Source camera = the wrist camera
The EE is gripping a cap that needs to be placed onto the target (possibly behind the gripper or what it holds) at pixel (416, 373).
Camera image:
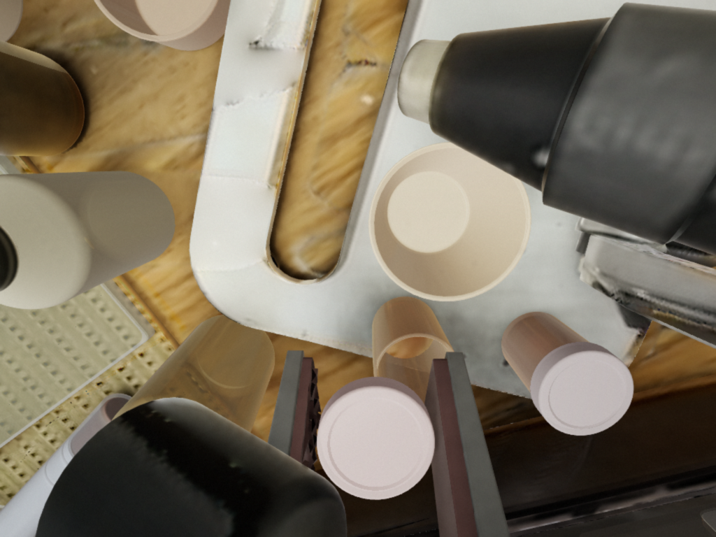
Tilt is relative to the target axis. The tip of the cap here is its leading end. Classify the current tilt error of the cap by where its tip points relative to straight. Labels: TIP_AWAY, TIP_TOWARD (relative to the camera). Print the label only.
TIP_AWAY

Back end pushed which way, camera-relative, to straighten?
Away from the camera.

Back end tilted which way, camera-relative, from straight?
Toward the camera.

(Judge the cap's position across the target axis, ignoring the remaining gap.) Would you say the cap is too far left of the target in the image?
Yes

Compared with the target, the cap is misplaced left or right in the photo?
Left

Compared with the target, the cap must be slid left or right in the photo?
Right

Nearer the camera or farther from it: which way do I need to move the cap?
Nearer the camera.
